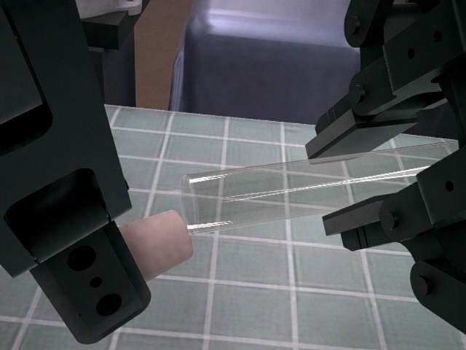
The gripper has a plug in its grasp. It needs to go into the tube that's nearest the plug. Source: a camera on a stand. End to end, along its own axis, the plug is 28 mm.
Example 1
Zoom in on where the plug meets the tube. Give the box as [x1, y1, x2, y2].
[70, 150, 250, 330]
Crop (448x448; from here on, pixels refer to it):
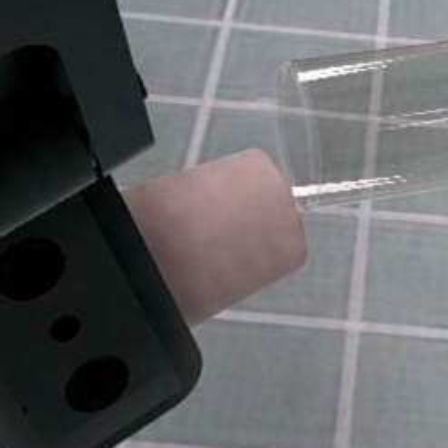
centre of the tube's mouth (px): [291, 136]
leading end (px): [281, 205]
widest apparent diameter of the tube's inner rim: 133 px
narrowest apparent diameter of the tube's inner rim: 30 px
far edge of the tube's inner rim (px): [277, 140]
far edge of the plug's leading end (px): [266, 207]
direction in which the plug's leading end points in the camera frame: [0.87, -0.35, 0.35]
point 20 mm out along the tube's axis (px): [130, 160]
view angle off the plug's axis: 77 deg
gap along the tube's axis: 4 mm
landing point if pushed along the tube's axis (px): [310, 201]
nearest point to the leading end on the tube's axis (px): [262, 141]
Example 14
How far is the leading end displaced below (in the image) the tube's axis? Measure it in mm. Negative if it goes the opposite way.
8
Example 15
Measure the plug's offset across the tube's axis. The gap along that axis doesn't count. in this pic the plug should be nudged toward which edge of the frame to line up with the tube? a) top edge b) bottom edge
a
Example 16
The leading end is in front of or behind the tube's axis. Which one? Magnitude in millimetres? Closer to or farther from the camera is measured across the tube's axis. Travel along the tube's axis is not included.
in front, 6 mm
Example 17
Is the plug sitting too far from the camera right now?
No
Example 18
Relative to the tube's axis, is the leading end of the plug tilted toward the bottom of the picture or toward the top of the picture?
up
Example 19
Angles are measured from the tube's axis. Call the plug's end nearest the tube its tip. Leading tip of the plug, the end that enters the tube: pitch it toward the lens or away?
Toward the lens
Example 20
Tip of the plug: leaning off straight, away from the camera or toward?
Away
